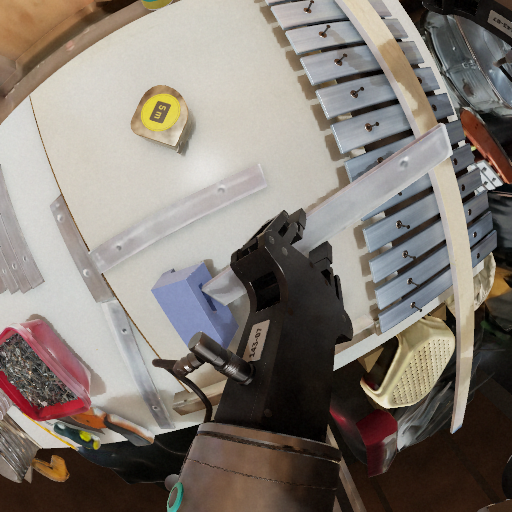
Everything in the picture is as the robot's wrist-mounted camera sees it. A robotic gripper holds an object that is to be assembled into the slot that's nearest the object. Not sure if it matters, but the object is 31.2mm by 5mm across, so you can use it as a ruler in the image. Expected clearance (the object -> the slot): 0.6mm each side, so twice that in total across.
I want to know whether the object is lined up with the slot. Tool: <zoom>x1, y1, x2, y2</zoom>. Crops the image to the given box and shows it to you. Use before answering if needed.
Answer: <zoom>170, 240, 270, 340</zoom>
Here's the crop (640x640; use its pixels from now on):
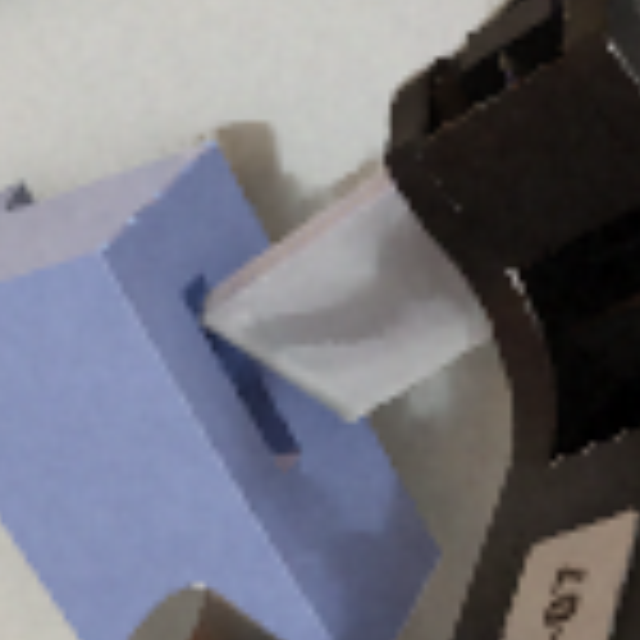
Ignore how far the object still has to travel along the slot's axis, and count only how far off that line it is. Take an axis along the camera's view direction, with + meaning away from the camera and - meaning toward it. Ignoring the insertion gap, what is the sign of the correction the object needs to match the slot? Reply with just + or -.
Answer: -
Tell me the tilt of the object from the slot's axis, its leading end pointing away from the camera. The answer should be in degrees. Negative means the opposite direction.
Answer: 2
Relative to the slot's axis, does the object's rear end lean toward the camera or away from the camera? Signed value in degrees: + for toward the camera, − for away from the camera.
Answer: 2
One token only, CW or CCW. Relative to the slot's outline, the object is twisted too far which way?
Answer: CCW
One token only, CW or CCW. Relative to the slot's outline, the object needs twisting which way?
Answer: CW
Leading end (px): (276, 363)
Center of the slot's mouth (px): (242, 375)
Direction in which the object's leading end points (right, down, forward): [-0.75, 0.51, 0.41]
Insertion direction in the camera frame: [-0.87, 0.28, 0.42]
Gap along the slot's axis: 4 mm
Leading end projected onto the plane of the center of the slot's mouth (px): (256, 368)
